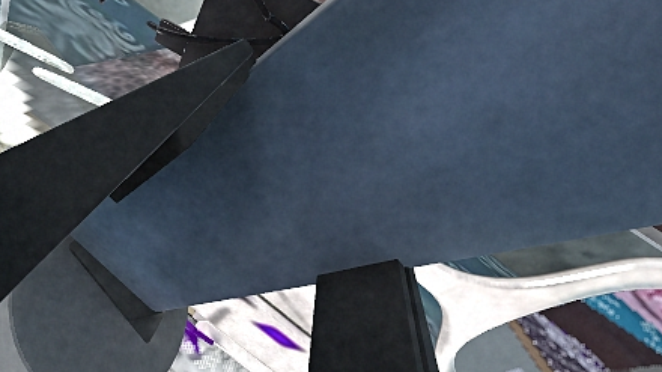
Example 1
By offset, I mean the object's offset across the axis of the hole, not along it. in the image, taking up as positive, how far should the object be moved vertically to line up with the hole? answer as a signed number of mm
-11.1 mm

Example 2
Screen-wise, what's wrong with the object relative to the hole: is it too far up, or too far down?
It's too far up on the screen.

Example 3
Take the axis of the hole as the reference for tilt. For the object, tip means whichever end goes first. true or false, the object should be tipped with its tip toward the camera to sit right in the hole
true

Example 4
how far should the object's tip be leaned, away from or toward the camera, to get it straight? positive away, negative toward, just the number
-10°

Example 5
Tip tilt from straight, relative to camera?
10° away from the camera.

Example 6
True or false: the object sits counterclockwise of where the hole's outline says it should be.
True.

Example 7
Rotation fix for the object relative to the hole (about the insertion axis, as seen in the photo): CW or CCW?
CW

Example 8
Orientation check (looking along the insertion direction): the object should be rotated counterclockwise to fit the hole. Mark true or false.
False
